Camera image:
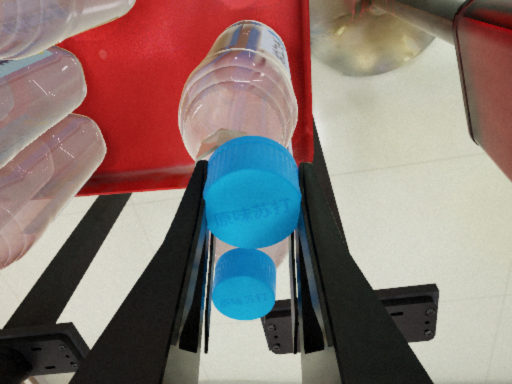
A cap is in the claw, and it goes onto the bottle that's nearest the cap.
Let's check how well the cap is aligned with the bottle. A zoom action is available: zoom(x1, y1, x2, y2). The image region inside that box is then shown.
zoom(140, 80, 350, 290)
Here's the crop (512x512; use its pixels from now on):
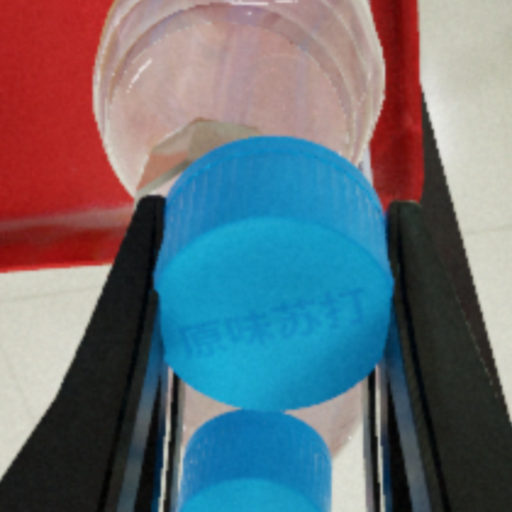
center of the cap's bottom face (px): (271, 238)
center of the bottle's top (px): (208, 233)
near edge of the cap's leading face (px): (290, 135)
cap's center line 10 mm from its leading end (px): (272, 279)
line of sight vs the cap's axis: 32.3°
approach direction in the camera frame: [0.03, -0.53, 0.85]
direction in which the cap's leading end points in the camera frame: [-0.02, -0.57, 0.82]
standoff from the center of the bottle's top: 14.9 mm
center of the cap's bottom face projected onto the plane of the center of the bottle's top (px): (276, 189)
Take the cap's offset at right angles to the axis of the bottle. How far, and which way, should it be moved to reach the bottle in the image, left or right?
9.3 mm left
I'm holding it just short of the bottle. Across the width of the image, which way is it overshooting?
To the right.
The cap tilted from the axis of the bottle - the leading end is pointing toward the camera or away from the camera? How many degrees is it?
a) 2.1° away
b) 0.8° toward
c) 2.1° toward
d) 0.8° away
c
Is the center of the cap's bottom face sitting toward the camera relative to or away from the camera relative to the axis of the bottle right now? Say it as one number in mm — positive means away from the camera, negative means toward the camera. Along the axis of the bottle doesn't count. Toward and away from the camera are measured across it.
-9.4
